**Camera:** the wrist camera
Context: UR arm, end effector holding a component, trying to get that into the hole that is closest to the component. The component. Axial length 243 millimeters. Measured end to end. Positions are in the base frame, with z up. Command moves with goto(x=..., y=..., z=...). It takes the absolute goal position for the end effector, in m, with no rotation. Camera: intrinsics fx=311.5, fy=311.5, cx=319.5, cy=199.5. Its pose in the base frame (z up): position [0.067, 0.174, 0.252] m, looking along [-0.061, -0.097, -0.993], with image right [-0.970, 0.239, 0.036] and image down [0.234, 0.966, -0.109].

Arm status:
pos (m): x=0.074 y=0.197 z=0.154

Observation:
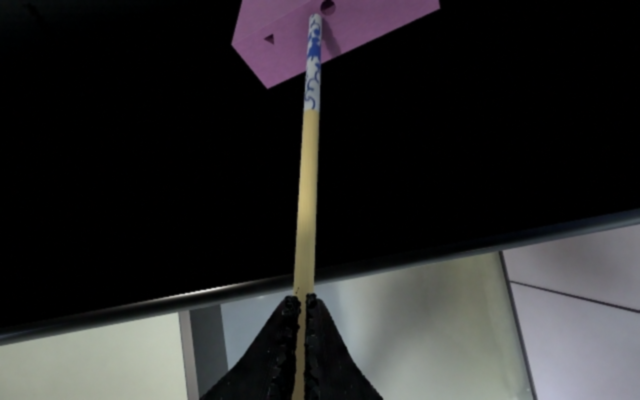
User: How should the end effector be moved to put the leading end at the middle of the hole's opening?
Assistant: goto(x=0.065, y=0.192, z=0.154)
